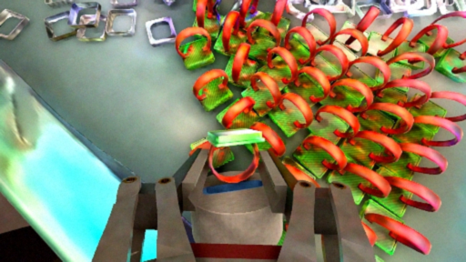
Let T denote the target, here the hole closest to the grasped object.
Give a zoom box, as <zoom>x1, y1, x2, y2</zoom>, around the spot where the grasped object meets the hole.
<zoom>180, 110, 280, 210</zoom>
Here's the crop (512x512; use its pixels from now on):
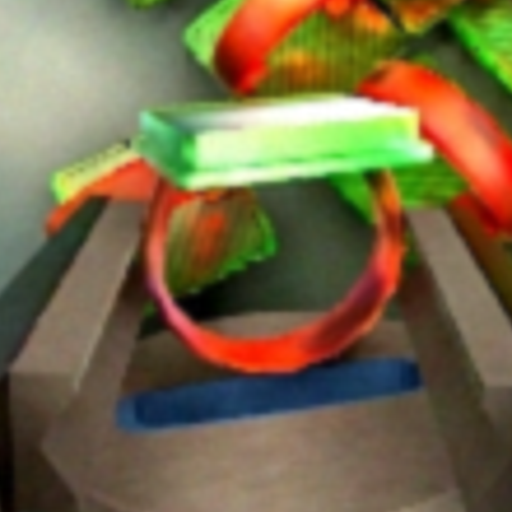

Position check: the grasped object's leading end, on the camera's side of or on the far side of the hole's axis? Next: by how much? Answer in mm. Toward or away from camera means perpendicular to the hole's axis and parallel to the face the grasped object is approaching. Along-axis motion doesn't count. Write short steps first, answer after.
Leading end at (282, 363), hole at (283, 390)
Gap along the axis ≈ 2.3 mm
Pushed straight in, it lands at (282, 375)
Its miss has a component of 15.1 px away from the camera
Scale that way ≈ 2.39 px/mm
Offset = 15.1 / 2.39 = 6.3 mm
Final answer: 6.3 mm to the far side

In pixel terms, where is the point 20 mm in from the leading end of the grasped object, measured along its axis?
(277, 260)

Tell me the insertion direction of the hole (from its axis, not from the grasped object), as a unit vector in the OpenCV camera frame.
[0.04, 0.99, 0.11]

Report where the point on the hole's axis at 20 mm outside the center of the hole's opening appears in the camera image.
(278, 282)

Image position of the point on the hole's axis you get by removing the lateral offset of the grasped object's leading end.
(282, 378)
